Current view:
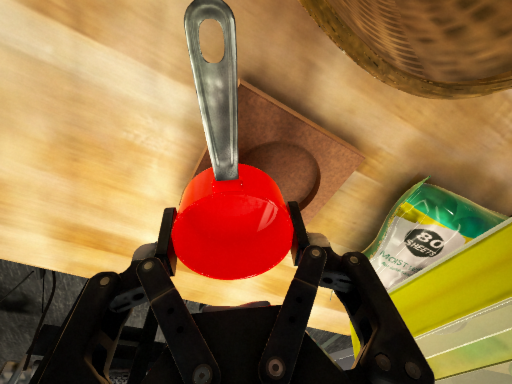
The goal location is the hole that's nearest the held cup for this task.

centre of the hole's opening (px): [274, 184]
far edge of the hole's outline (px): [277, 219]
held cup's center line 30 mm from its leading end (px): [233, 235]
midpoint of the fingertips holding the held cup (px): [232, 206]
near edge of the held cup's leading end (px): [224, 162]
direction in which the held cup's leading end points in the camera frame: [-0.09, -0.56, 0.82]
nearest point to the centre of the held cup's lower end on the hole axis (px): [279, 201]
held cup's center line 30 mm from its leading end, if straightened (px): [233, 235]
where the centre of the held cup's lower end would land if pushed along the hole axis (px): [232, 188]
